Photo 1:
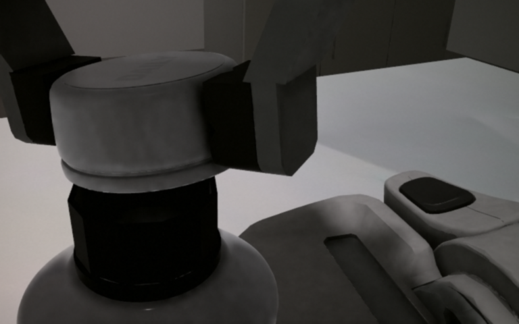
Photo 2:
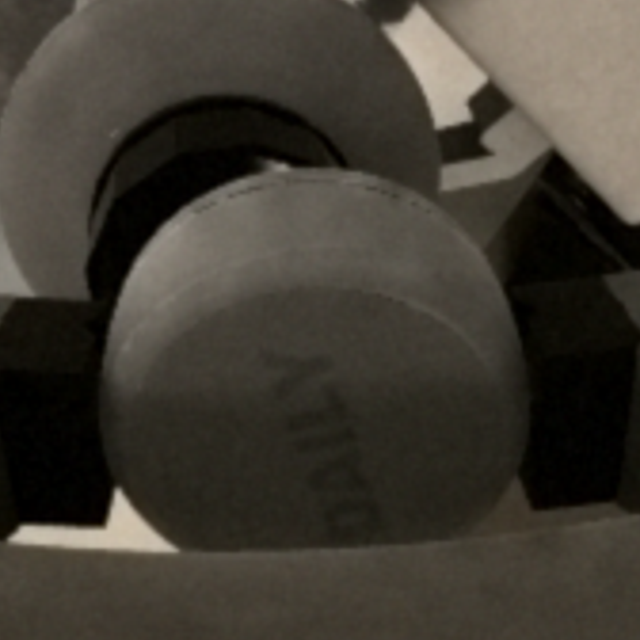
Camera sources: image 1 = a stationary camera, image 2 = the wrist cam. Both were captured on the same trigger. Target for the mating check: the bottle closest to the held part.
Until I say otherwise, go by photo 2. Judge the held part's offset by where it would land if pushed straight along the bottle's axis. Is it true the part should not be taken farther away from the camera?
Yes
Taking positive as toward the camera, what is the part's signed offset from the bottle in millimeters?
-3.2 mm
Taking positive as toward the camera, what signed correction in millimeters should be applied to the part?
+3.2 mm
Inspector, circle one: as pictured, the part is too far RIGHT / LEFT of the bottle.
Right
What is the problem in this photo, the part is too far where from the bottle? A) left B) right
B
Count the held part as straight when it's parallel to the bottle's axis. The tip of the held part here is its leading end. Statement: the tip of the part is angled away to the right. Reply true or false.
true
